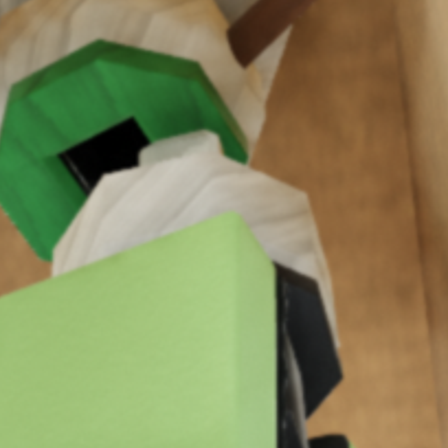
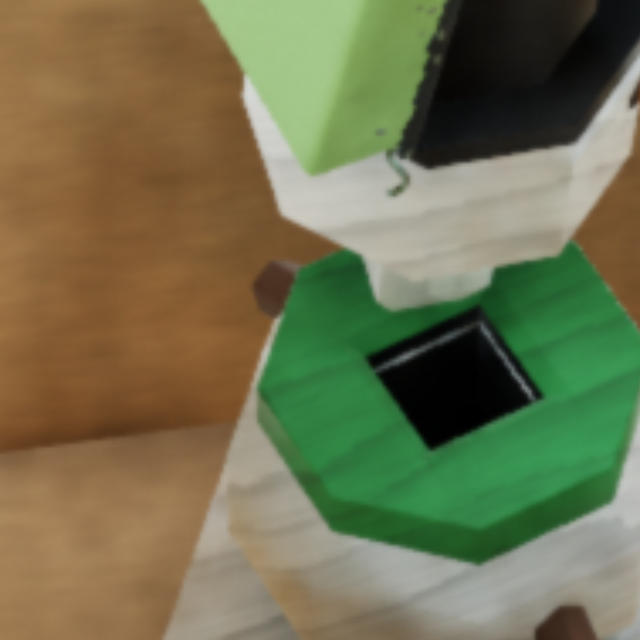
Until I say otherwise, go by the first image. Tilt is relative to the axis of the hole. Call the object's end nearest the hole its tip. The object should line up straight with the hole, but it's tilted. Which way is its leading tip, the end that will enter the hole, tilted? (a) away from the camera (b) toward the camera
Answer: b
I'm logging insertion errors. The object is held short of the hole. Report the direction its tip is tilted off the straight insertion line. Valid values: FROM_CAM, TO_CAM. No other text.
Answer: TO_CAM
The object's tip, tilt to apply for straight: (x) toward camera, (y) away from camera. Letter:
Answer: y
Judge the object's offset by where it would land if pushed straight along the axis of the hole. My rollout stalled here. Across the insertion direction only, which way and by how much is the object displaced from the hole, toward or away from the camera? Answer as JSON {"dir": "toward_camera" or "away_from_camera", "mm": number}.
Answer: {"dir": "toward_camera", "mm": 3}
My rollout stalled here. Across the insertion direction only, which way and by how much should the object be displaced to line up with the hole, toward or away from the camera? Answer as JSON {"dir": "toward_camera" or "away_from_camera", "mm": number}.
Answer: {"dir": "away_from_camera", "mm": 3}
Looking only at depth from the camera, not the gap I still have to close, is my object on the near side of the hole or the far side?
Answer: It's on the near side.
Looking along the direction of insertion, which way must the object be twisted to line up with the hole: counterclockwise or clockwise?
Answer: counterclockwise
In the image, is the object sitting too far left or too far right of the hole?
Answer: Right
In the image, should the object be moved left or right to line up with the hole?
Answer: Left
